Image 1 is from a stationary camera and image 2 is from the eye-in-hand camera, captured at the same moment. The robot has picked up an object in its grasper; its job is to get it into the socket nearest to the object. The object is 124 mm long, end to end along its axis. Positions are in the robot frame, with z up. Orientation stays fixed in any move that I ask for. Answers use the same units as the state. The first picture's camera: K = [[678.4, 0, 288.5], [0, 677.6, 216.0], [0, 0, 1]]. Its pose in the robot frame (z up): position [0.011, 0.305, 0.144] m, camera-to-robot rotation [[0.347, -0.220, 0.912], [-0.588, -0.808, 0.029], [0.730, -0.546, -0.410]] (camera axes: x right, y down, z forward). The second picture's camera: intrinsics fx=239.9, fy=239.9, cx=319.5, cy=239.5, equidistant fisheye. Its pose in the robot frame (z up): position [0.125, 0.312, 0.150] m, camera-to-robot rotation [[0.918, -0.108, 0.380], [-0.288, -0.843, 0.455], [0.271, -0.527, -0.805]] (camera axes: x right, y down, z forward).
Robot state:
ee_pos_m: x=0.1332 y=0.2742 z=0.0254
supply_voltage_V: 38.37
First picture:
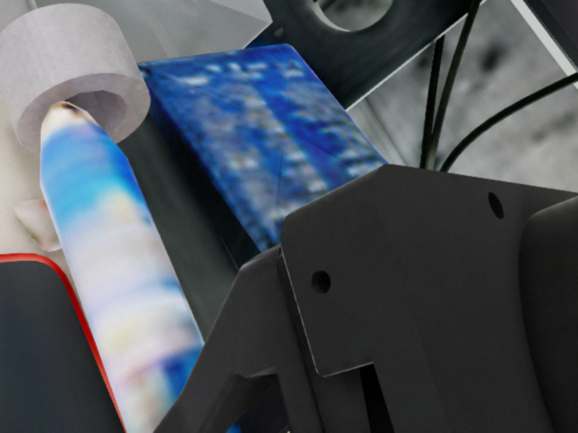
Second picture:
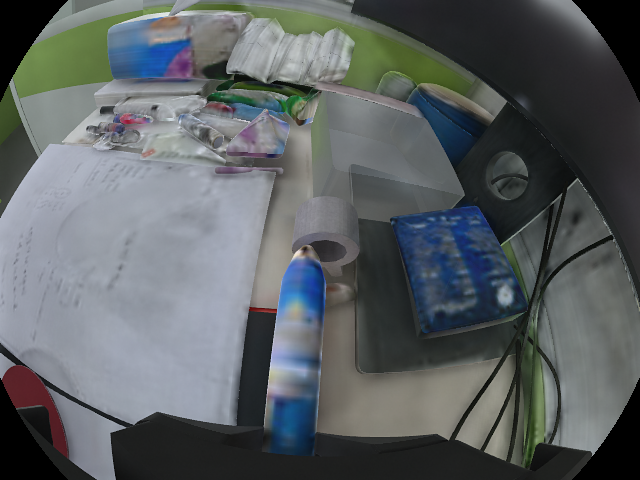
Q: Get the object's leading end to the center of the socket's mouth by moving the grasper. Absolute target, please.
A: x=0.1443 y=0.2710 z=0.0232
